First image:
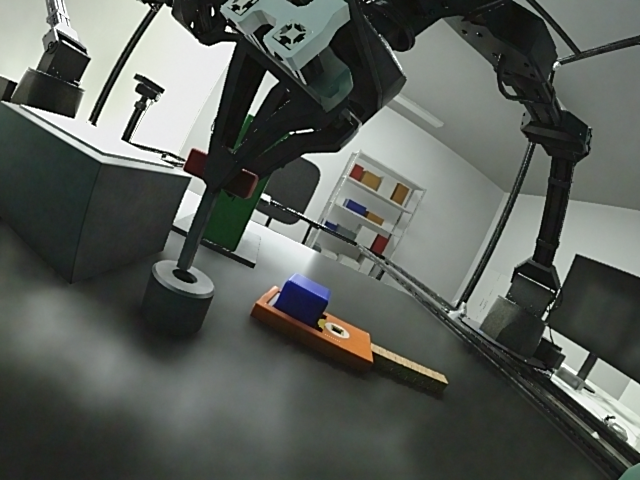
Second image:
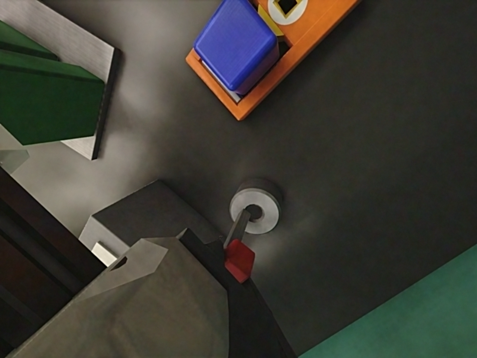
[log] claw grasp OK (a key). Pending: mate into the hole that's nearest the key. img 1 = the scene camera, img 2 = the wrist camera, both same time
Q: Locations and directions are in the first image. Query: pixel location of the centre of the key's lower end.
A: (183, 267)
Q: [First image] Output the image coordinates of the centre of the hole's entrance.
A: (184, 276)
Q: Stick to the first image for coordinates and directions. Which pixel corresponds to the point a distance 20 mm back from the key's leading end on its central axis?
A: (192, 240)
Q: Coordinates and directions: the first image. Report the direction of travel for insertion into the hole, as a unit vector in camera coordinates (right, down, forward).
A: [-0.45, 0.88, 0.11]
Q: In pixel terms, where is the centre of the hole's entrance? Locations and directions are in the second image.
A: (254, 213)
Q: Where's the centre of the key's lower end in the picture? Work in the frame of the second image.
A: (244, 213)
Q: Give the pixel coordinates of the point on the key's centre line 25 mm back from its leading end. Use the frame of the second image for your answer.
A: (237, 231)
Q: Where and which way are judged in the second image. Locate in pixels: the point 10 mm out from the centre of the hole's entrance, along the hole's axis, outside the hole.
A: (252, 219)
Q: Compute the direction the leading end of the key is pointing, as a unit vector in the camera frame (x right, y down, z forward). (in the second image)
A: [0.24, -0.35, 0.91]
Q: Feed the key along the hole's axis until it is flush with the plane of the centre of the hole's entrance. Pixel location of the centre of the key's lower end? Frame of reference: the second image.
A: (245, 212)
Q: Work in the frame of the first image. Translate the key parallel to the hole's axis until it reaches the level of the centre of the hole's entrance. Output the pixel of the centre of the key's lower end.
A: (182, 270)
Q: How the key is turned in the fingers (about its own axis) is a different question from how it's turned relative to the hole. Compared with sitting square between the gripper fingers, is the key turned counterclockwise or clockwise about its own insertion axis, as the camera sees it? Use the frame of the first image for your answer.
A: Counterclockwise
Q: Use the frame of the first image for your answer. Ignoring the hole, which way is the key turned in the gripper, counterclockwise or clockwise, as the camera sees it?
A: It's turned counterclockwise in the gripper.
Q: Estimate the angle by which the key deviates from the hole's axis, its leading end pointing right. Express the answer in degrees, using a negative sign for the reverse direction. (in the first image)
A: +1
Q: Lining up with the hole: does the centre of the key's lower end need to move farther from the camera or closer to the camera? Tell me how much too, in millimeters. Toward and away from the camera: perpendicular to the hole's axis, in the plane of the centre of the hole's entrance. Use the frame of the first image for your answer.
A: 7.2 mm closer
